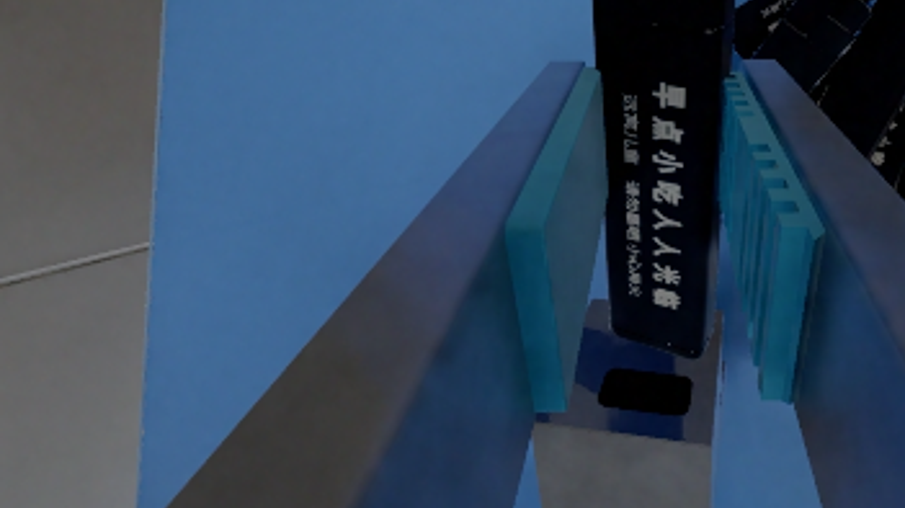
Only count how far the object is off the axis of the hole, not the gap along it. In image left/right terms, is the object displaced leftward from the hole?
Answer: No
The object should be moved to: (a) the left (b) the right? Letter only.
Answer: a
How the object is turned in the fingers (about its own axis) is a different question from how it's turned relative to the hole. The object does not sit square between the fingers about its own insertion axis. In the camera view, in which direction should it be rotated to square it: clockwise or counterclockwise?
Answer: Counterclockwise
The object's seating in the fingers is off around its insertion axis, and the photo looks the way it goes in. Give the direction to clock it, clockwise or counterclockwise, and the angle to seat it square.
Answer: counterclockwise, 22.6°
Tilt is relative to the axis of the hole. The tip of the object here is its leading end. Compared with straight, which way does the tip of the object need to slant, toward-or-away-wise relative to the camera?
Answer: Toward the camera
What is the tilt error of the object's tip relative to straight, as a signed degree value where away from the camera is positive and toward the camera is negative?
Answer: +6.0°
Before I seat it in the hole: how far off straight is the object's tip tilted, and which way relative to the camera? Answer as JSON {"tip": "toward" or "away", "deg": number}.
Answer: {"tip": "away", "deg": 6.0}
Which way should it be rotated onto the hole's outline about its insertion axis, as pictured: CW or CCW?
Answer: CCW
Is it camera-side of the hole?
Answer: Yes.
